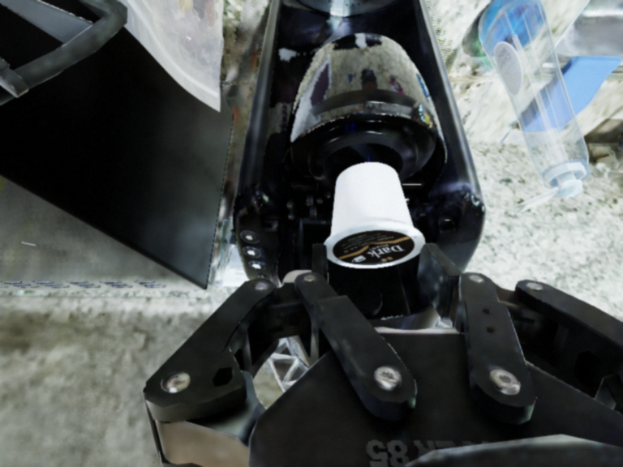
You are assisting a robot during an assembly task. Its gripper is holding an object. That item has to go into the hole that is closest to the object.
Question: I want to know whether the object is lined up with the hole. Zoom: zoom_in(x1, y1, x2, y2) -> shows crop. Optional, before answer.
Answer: zoom_in(310, 80, 480, 250)
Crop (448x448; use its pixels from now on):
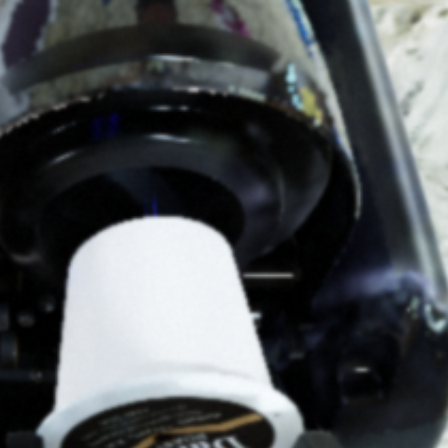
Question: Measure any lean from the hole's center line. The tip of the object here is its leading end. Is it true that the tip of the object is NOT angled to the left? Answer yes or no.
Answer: no
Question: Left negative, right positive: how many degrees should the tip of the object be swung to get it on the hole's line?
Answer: 2°
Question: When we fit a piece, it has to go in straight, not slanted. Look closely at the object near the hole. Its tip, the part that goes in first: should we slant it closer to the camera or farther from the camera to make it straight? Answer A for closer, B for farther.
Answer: A
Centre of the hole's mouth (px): (137,234)
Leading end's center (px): (149,271)
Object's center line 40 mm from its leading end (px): (165,433)
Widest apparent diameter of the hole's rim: 210 px
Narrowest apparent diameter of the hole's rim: 120 px
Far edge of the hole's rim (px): (140,288)
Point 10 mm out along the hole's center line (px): (139,272)
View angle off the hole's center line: 56°
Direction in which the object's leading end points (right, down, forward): [0.00, -0.88, 0.47]
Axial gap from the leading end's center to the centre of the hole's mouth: 9.8 mm
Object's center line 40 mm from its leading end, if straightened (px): (159,441)
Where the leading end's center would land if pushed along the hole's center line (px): (147,234)
